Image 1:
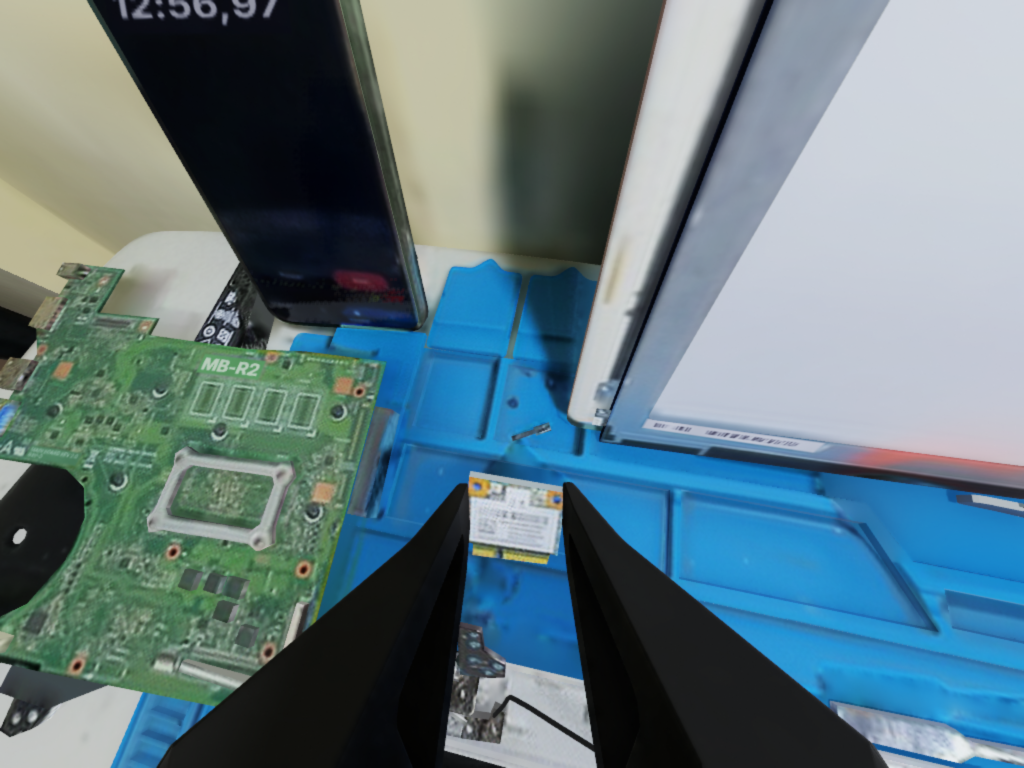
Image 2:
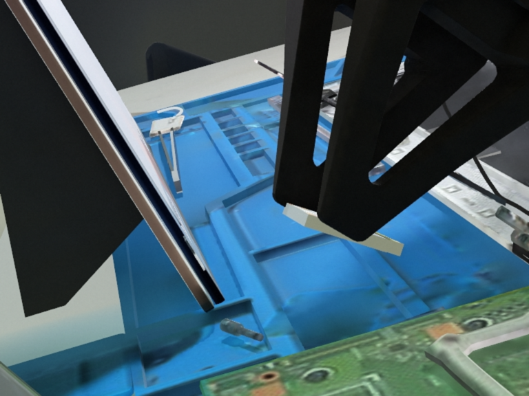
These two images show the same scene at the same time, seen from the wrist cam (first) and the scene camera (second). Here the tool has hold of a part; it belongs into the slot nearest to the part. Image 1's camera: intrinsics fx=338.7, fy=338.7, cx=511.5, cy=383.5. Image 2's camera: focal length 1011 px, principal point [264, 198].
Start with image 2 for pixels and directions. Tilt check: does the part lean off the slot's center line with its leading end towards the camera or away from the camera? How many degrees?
Towards, 17.3 degrees
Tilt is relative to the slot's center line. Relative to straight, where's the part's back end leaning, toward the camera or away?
It's leaning away from the camera.
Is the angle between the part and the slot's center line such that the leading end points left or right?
Left
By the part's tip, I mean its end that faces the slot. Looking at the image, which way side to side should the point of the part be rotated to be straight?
Right
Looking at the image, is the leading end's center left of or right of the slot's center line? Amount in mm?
Right, 4.6 mm
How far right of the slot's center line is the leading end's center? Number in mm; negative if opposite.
4.6
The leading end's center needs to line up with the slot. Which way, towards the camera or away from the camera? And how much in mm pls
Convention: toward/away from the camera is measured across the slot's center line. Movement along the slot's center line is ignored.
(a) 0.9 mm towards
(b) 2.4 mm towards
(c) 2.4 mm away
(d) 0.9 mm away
d
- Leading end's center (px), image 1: [513, 515]
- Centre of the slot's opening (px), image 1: [523, 503]
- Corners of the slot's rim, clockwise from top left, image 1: [404, 442], [670, 489], [668, 577], [383, 517]
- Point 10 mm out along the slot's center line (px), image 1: [522, 503]
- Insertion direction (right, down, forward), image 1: [0.08, 0.34, 0.94]
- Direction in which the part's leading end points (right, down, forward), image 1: [0.01, -0.27, 0.96]
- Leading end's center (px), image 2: [338, 234]
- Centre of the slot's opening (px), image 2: [337, 301]
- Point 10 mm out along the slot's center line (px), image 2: [329, 269]
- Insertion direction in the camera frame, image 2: [0.23, 0.92, 0.31]
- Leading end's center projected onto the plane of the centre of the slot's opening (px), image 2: [353, 298]
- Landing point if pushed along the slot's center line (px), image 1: [517, 514]
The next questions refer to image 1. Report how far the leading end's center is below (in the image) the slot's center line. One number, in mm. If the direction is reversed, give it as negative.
4.0
